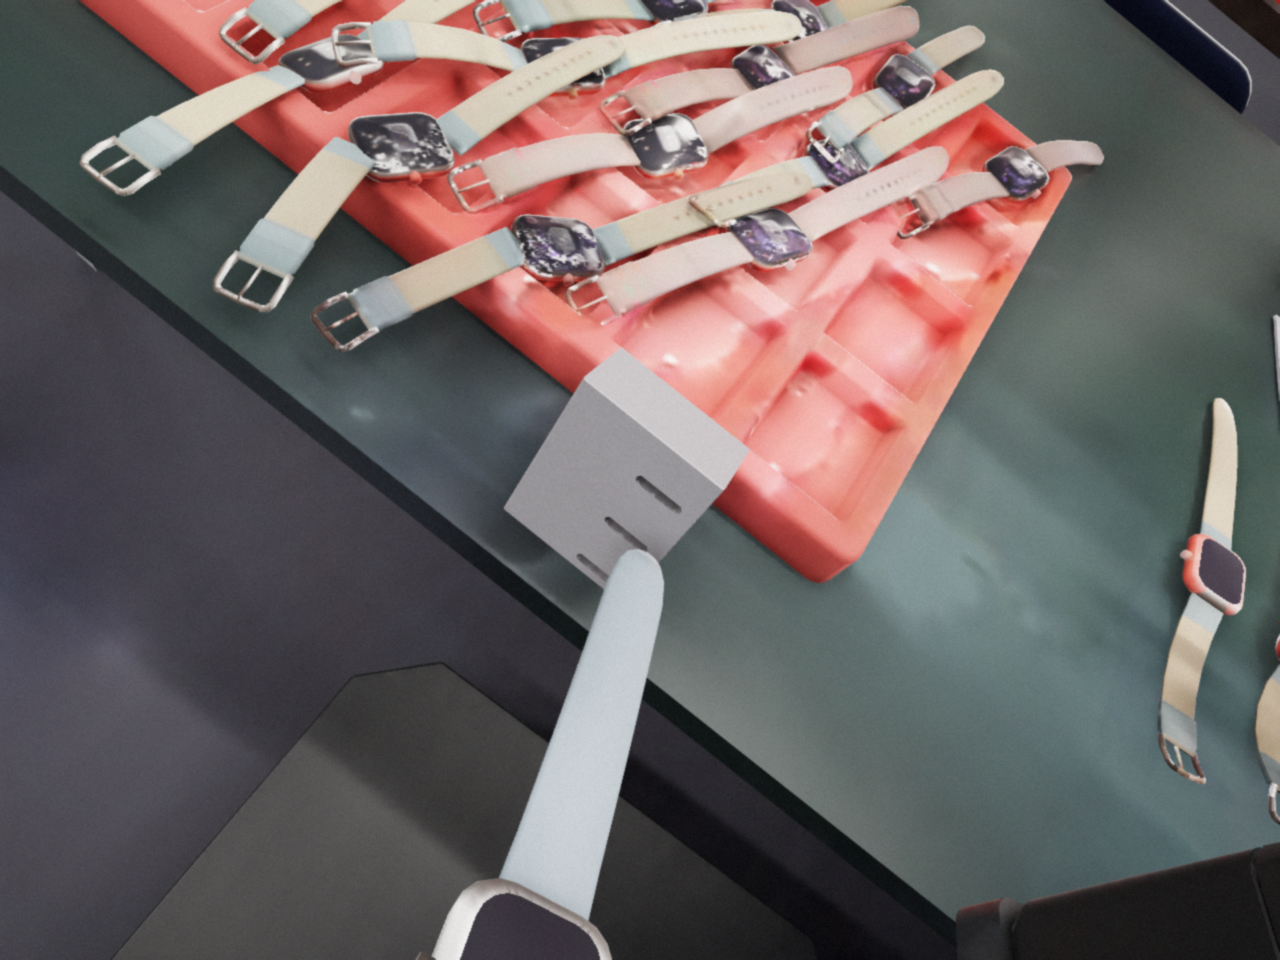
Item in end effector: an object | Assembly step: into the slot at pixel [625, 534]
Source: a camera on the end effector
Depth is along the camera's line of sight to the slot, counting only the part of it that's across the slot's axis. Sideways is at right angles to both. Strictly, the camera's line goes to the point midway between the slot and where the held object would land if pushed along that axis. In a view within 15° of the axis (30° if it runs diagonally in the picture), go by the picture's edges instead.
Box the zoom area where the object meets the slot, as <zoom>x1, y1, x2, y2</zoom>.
<zoom>520, 440, 740, 660</zoom>
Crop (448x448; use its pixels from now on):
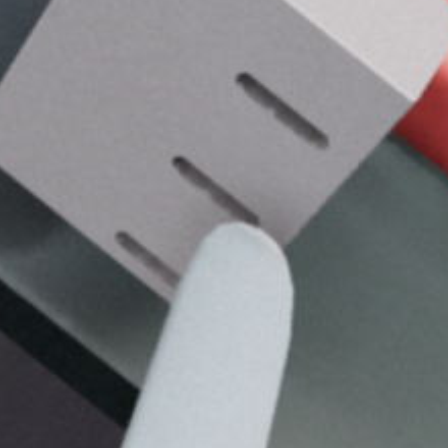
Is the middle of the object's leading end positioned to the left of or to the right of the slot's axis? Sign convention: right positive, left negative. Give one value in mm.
10
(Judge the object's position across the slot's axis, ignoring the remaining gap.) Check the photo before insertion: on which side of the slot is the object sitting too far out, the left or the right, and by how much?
The right, 10 mm
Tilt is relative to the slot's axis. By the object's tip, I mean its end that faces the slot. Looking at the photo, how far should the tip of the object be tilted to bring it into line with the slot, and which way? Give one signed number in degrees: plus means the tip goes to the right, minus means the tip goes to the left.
11°
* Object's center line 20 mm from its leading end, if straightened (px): (209, 300)
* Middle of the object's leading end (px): (256, 233)
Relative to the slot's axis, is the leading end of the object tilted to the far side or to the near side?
Far side
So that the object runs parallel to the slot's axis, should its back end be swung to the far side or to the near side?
Far side
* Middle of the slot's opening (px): (215, 193)
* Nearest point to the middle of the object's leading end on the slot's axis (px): (203, 209)
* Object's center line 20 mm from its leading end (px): (238, 299)
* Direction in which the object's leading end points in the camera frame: [0.16, -0.46, 0.88]
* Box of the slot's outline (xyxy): [172, 157, 260, 228]
